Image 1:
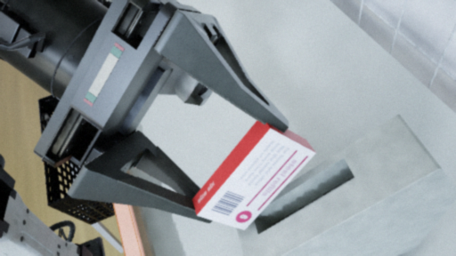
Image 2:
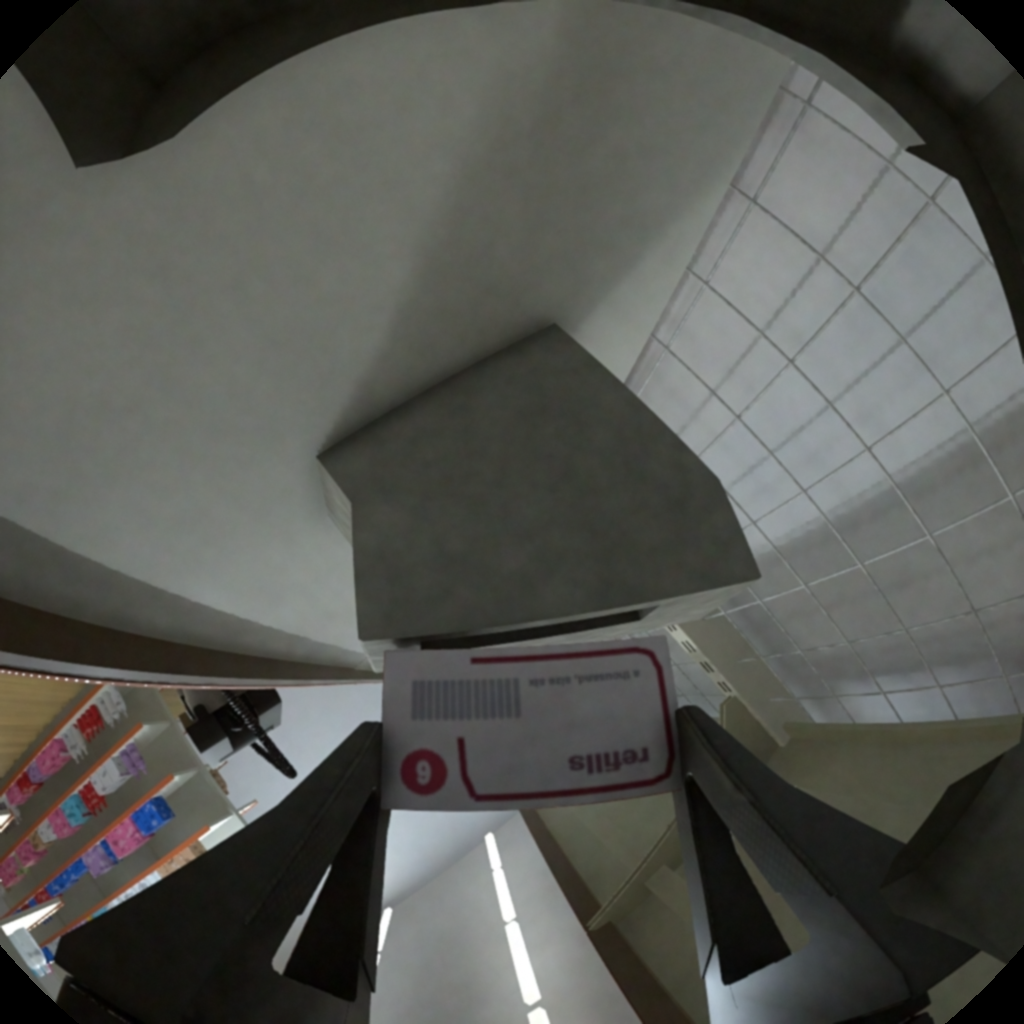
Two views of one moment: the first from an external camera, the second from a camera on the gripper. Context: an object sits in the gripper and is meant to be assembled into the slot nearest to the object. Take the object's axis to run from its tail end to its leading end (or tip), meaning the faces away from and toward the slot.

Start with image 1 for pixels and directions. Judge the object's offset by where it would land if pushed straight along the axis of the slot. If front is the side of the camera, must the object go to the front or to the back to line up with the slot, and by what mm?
To the front, 13.8 mm.
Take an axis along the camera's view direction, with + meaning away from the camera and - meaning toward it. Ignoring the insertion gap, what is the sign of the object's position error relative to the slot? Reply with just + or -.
+
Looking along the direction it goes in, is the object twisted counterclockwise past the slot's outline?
Yes.
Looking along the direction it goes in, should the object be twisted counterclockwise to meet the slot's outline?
No.
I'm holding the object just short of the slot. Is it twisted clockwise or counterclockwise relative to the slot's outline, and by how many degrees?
Counterclockwise, 10.4 degrees.
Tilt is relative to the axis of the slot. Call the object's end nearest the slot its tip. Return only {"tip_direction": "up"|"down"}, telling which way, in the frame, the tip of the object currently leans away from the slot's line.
{"tip_direction": "up"}
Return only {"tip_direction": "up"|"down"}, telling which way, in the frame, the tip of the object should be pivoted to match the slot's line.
{"tip_direction": "down"}
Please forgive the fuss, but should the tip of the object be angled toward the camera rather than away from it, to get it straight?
No
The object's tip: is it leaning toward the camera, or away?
toward
